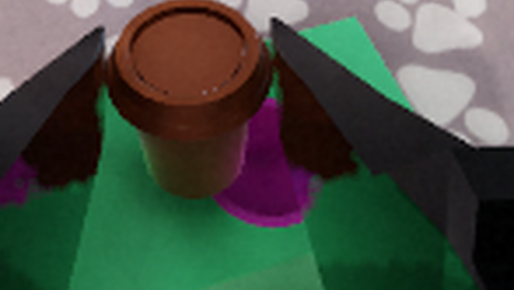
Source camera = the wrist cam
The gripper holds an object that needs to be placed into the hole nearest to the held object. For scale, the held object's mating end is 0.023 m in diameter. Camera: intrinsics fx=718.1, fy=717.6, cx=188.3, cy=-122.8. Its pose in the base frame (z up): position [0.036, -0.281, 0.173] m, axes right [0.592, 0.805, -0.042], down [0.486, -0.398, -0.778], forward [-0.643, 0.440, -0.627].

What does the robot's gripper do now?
Tilt the object's top 6° nearer to the camera, pivoting on its leading end. Shift the object 15.0 mm to the right and 1.8 mm further from the camera. Then push it straight in.

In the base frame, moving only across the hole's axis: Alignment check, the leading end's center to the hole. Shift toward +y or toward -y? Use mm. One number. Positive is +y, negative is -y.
12.8

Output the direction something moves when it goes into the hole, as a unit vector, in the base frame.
[0.00, 0.00, -1.00]

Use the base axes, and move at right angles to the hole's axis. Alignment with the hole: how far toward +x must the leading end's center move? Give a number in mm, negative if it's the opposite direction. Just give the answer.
8.0

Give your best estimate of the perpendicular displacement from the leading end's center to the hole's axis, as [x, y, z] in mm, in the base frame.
[8.0, 12.8, 0.0]
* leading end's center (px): [195, 158]
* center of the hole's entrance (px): [268, 157]
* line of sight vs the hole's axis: 30°
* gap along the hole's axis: 2.5 mm
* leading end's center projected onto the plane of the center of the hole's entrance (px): [195, 164]
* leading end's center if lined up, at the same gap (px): [268, 151]
